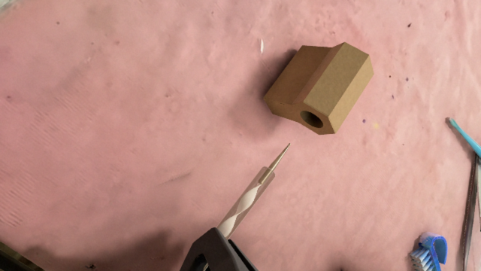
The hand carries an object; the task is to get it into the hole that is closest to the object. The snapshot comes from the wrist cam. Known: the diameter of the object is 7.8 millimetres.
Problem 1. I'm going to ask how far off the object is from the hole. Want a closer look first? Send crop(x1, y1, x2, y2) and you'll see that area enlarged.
crop(240, 90, 350, 200)
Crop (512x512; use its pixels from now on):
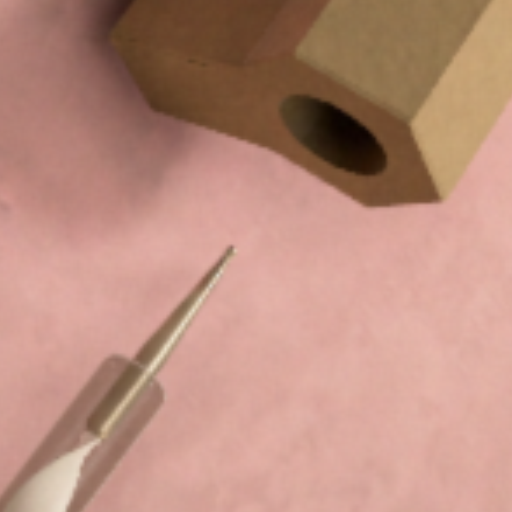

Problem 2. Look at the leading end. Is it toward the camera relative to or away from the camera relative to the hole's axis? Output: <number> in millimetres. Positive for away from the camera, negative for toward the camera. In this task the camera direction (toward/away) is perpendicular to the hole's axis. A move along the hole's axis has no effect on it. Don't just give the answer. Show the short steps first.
Leading end at (234, 247), hole at (332, 135)
Gap along the axis ≈ 15.1 mm
Pushed straight in, it lands at (308, 138)
Its miss has a component of 14.8 px away from the camera
Scale that way ≈ 3.94 px/mm
Offset = 14.8 / 3.94 = 3.8 mm
Answer: 3.8

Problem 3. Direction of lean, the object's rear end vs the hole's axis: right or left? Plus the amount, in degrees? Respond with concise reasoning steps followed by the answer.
Leading end at (234, 247)
30 mm back along its center line: (62, 475)
If it were straight, that would be at (76, 481)
The difference has a component of 15.2 px left
At about 9.96 px/mm, that's 15.2 / 9.96 = 1.5 mm
Its rear end leans asin(1.5 / 30) = 3° that way, so its leading end points right
Answer: left, 3 degrees

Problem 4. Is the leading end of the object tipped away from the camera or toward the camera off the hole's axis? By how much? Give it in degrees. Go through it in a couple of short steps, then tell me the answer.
If it were straight, the object would be seen about 70° from end-on
It's seen about 75° from end-on
Its rear end leans 75 - 70 = 5° away from the camera, so its leading end points toward the camera
Answer: toward, 5 degrees

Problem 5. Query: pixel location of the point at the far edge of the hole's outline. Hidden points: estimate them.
(318, 156)

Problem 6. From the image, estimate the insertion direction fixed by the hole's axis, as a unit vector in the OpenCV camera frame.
[0.57, -0.77, 0.28]

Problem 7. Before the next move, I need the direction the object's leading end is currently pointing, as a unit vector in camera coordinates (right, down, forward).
[0.61, -0.77, 0.19]
